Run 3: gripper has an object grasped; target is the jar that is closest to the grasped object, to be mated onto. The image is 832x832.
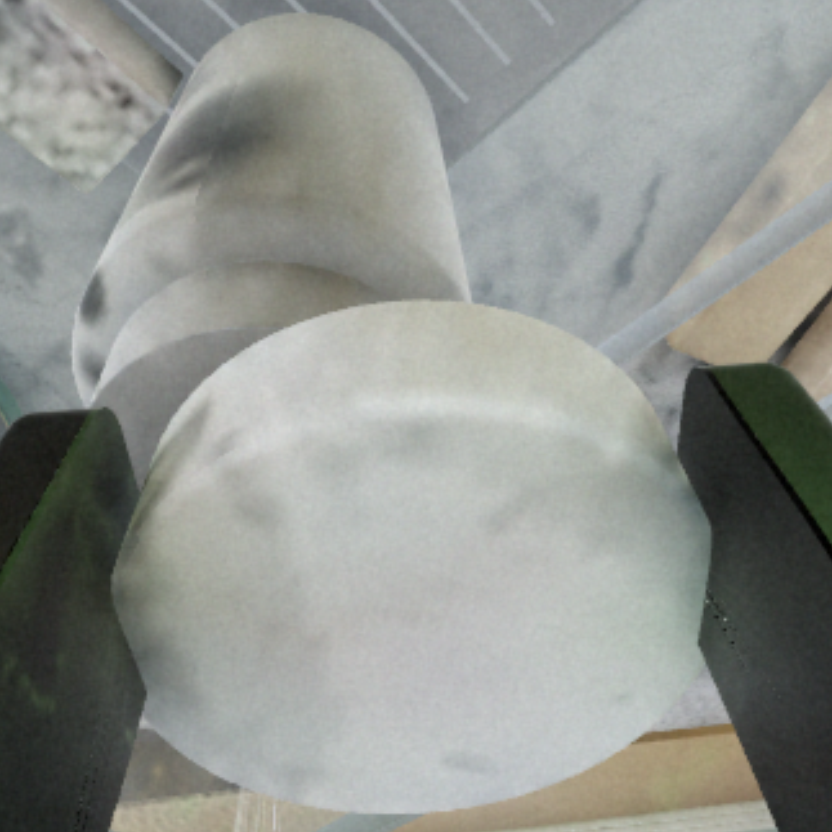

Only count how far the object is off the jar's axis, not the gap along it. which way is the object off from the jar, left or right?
right
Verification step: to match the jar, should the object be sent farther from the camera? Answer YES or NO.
YES
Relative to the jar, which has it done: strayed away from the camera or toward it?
toward
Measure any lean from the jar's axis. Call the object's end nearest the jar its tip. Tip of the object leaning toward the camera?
No
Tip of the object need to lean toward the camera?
Yes
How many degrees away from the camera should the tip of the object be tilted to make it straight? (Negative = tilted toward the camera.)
-4.4°
